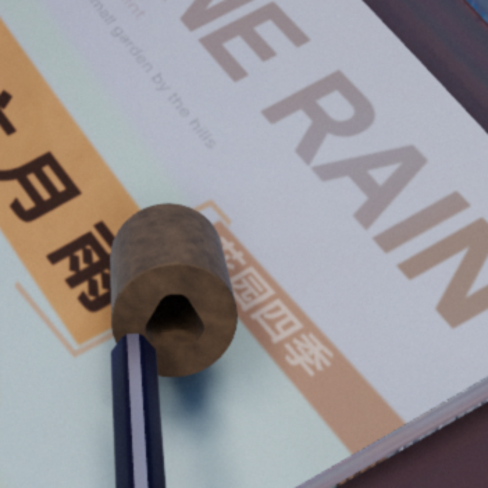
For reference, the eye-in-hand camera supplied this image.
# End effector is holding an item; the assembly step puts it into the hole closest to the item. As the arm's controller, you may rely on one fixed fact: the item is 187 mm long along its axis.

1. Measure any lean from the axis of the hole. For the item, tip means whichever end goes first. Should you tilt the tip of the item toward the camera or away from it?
away
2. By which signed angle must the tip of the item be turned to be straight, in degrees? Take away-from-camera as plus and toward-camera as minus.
+19°
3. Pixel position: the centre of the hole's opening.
(174, 322)
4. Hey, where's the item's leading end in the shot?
(133, 349)
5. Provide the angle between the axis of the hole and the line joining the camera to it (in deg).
27
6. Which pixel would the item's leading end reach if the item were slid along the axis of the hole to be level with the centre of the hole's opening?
(132, 325)
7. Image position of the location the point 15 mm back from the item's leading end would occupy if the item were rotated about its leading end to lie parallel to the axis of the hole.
(135, 399)
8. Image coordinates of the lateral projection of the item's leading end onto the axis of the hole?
(177, 347)
